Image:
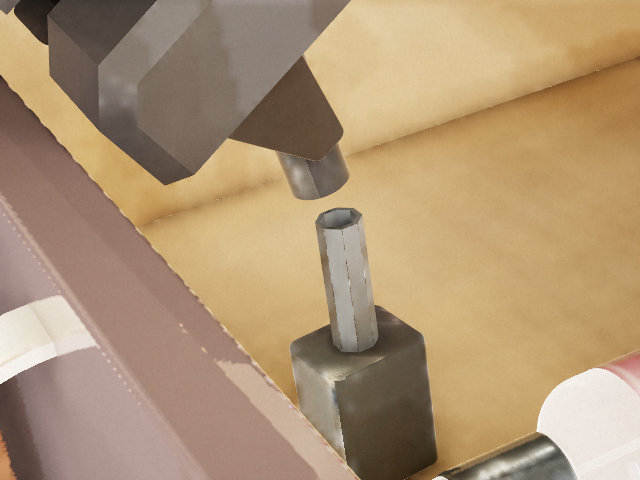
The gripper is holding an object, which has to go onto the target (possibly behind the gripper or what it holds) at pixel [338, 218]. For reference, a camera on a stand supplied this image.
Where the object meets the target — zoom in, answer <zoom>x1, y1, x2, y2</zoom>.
<zoom>250, 140, 390, 280</zoom>
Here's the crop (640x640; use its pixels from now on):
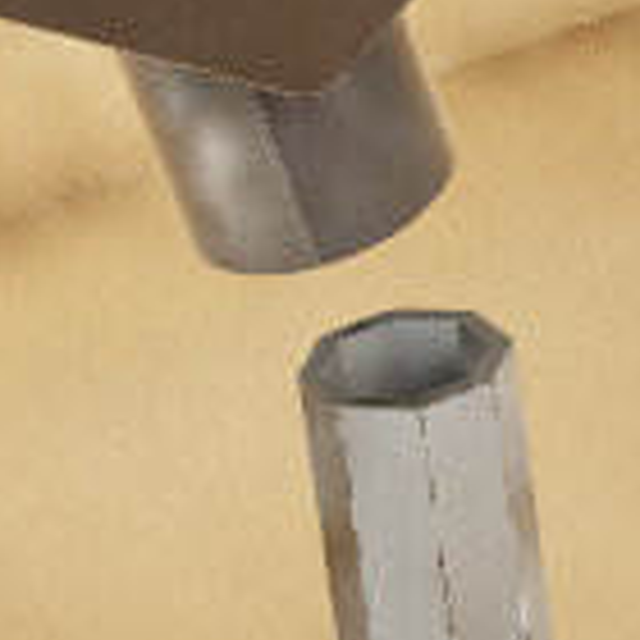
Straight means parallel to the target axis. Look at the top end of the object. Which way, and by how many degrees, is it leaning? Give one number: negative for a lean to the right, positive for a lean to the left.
+11°
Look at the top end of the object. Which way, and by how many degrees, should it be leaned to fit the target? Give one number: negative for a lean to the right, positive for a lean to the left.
-11°
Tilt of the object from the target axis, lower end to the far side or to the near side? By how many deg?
5° to the far side
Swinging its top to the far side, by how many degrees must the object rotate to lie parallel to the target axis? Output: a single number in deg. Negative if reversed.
5
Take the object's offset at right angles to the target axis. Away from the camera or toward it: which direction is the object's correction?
Toward the camera.
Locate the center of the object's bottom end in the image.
(320, 188)
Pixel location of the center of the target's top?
(405, 358)
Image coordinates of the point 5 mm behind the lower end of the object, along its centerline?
(294, 121)
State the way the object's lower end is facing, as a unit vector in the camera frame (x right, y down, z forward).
[0.31, 0.78, 0.55]
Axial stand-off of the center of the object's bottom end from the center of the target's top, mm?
7.2 mm
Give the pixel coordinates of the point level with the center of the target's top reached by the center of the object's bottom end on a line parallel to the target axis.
(335, 294)
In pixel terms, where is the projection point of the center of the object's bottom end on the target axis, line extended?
(389, 250)
